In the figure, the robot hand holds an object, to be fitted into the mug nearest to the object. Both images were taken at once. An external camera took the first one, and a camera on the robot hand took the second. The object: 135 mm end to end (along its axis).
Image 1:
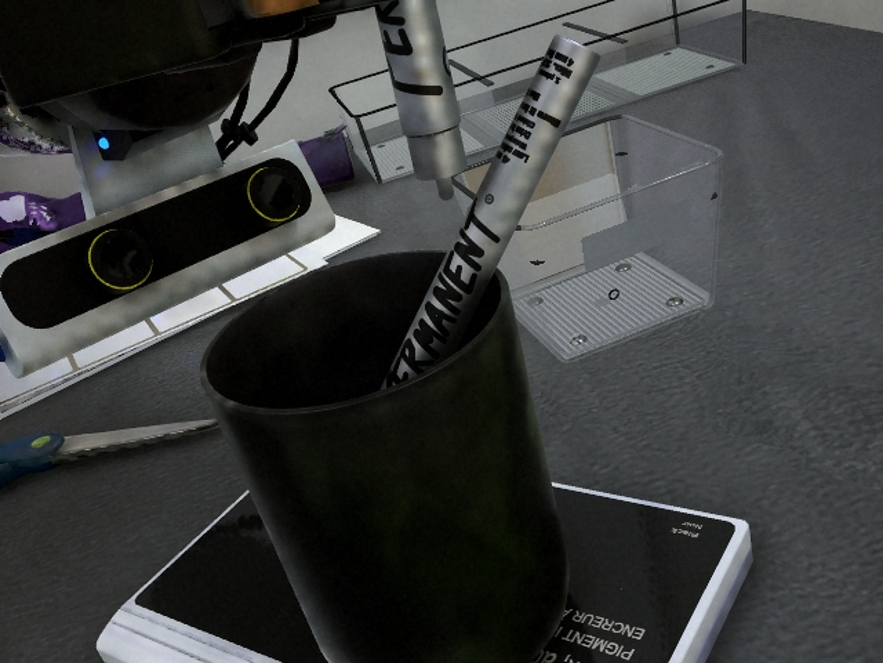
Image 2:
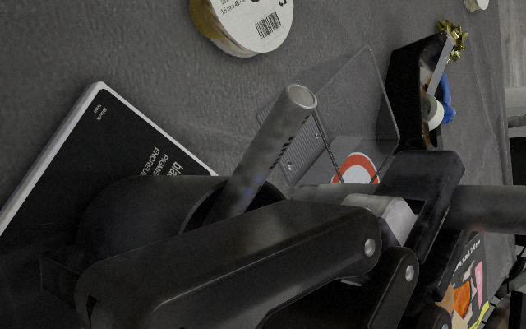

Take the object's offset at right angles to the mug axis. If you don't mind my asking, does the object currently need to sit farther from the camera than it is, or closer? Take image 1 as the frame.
farther

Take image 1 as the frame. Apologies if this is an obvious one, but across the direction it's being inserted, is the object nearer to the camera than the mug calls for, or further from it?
nearer

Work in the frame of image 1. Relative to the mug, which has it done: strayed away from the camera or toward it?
toward

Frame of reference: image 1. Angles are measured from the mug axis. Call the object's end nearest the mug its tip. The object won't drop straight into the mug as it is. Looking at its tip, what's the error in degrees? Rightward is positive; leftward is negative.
-2°

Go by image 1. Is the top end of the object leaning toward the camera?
No

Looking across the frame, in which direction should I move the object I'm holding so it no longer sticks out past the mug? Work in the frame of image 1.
To the left.

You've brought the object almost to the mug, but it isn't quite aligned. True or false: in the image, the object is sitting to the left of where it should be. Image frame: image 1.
False

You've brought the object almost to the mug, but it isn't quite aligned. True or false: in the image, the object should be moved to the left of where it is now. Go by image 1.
True
